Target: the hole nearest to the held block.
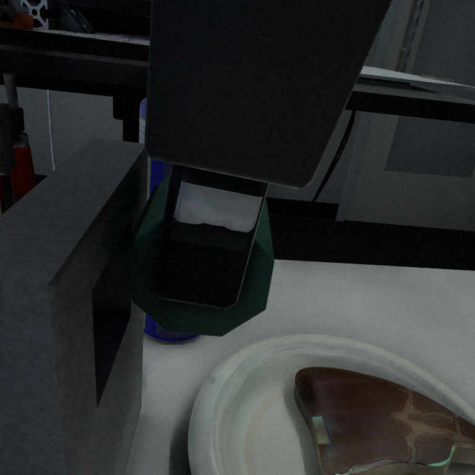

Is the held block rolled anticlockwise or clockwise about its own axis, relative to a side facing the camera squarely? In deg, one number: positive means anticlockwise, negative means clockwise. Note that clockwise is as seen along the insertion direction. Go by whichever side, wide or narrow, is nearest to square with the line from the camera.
+30
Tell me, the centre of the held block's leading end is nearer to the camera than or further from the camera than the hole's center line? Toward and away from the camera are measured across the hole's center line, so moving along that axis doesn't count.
Further
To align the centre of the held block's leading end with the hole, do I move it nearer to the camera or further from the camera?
Nearer
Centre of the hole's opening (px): (115, 305)
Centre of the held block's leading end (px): (141, 236)
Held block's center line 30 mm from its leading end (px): (239, 246)
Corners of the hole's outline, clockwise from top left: (131, 215), (130, 315), (96, 409), (91, 291)
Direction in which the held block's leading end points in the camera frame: [-0.99, -0.10, -0.05]
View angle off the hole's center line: 78°
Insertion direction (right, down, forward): [-0.99, -0.11, -0.05]
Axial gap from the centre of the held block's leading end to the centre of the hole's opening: 4 mm
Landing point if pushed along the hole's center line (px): (126, 235)
